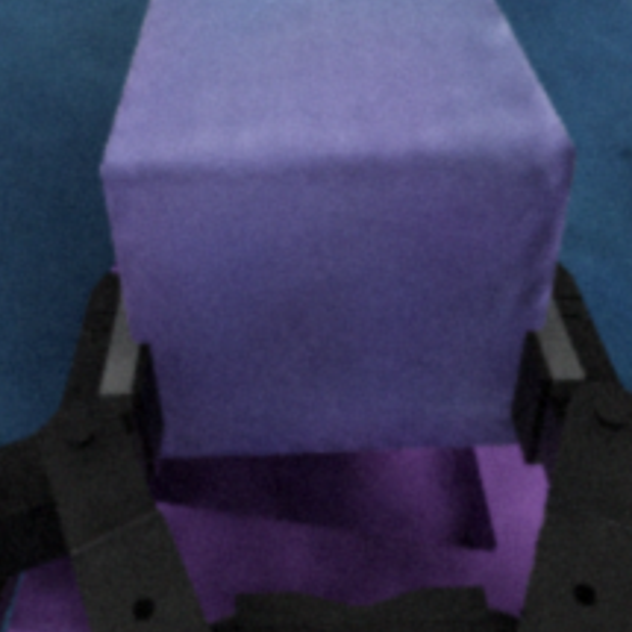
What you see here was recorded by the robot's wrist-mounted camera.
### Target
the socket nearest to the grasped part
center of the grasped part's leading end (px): (324, 310)
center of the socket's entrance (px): (309, 369)
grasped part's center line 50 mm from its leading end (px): (323, 128)
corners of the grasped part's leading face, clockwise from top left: (186, 210), (448, 202), (520, 451), (150, 462)
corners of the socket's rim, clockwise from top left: (173, 237), (435, 284), (498, 553), (121, 496)
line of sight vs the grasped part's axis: 43°
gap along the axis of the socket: 13.5 mm
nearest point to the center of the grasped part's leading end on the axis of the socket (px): (324, 326)
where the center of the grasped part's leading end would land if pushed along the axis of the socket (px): (310, 352)
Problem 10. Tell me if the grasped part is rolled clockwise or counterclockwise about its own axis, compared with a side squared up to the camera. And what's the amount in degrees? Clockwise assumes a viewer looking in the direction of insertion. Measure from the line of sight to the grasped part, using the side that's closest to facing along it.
counterclockwise, 3°
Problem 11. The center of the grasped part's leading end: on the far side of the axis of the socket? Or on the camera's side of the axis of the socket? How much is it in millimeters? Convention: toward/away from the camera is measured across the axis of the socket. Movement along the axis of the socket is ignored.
far side, 5.1 mm
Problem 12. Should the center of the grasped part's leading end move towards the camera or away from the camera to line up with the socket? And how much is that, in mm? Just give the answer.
towards, 5.1 mm
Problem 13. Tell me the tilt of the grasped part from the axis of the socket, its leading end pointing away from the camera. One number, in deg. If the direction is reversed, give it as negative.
8
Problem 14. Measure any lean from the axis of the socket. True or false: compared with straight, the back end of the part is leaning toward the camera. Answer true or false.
true
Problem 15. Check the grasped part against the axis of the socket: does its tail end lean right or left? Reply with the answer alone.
left
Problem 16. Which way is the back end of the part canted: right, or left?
It's canted left.
